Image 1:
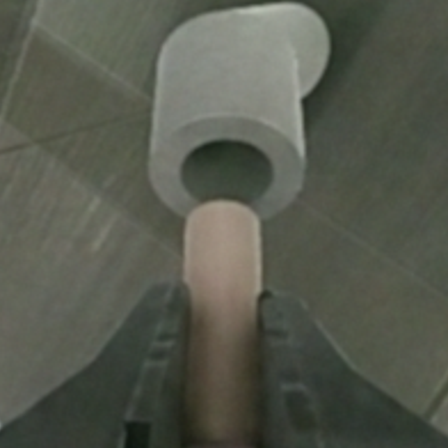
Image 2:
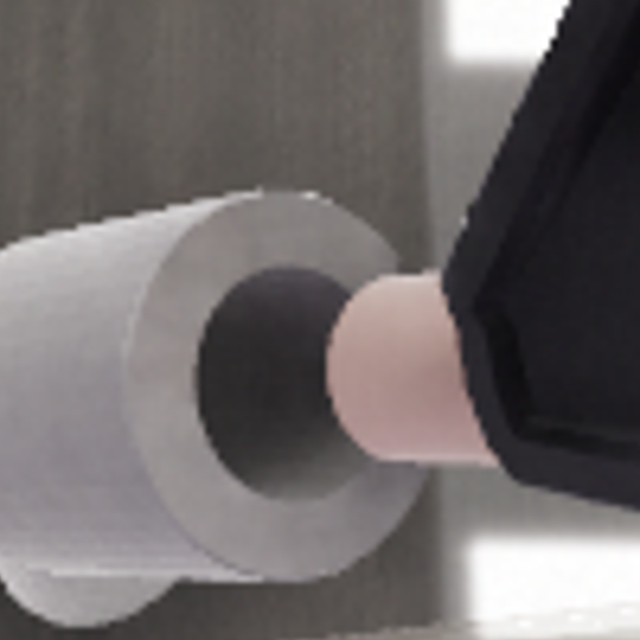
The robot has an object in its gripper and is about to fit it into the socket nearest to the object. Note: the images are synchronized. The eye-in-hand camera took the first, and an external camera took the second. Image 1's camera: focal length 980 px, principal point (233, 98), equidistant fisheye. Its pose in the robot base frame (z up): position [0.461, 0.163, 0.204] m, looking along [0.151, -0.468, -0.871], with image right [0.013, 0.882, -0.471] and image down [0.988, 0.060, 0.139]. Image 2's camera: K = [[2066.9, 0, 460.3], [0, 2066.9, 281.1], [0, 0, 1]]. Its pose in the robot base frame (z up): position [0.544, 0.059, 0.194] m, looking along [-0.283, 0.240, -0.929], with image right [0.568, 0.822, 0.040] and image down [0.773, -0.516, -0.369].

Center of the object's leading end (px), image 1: (222, 225)
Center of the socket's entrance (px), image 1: (226, 174)
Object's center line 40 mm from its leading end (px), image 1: (220, 435)
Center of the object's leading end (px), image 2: (400, 368)
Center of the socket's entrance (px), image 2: (295, 383)
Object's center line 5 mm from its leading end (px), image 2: (449, 367)
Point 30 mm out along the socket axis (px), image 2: (588, 357)
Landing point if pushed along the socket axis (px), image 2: (286, 379)
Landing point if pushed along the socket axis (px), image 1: (223, 172)
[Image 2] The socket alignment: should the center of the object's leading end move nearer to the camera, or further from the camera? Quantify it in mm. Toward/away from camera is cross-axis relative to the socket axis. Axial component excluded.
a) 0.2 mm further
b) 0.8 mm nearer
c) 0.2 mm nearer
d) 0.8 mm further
d
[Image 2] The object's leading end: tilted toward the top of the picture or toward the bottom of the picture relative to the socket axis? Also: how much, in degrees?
Up, 2 deg
